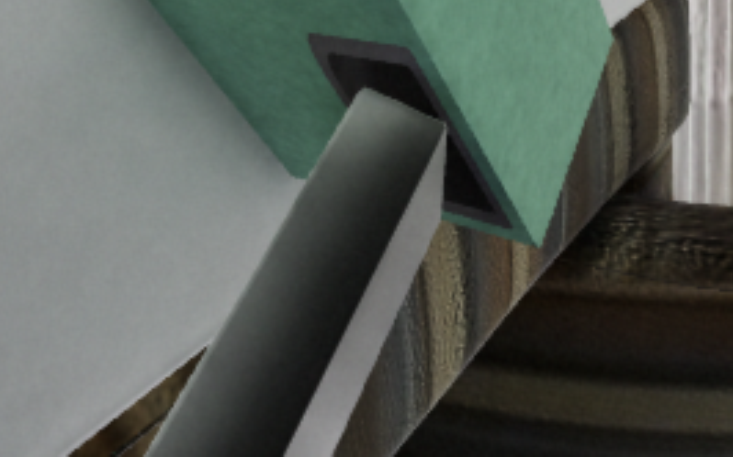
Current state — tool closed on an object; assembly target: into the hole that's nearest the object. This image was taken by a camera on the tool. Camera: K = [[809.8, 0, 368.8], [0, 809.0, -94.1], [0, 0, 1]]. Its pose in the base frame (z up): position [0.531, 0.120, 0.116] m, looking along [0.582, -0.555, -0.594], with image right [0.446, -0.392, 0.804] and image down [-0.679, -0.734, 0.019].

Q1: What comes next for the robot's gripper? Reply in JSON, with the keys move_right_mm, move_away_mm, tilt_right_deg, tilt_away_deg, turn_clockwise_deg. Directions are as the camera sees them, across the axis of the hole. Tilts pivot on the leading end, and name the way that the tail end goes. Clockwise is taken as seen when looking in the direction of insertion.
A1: {"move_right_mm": -0.1, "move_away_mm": -0.2, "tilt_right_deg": 1, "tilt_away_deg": -2, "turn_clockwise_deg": -24}

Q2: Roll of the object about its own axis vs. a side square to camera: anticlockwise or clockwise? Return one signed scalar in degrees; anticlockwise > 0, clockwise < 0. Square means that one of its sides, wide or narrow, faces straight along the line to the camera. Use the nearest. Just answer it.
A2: 11

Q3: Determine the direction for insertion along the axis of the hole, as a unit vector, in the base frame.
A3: [1.00, 0.00, 0.00]

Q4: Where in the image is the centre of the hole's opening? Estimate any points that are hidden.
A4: (410, 136)

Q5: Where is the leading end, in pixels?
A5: (402, 153)

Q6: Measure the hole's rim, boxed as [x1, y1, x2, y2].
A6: [315, 50, 497, 214]

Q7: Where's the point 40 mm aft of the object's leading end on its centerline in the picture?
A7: (268, 408)

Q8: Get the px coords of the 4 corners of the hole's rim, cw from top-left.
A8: (315, 50), (409, 65), (497, 214), (411, 191)

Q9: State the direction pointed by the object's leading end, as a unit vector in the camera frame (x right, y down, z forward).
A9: [0.47, -0.69, 0.55]

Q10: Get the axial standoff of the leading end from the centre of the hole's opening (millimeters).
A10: 3.2 mm

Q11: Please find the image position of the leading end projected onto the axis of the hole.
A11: (402, 152)

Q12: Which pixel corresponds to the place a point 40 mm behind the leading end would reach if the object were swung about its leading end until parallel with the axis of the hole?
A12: (275, 411)

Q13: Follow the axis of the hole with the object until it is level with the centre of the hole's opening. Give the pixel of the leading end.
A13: (410, 136)
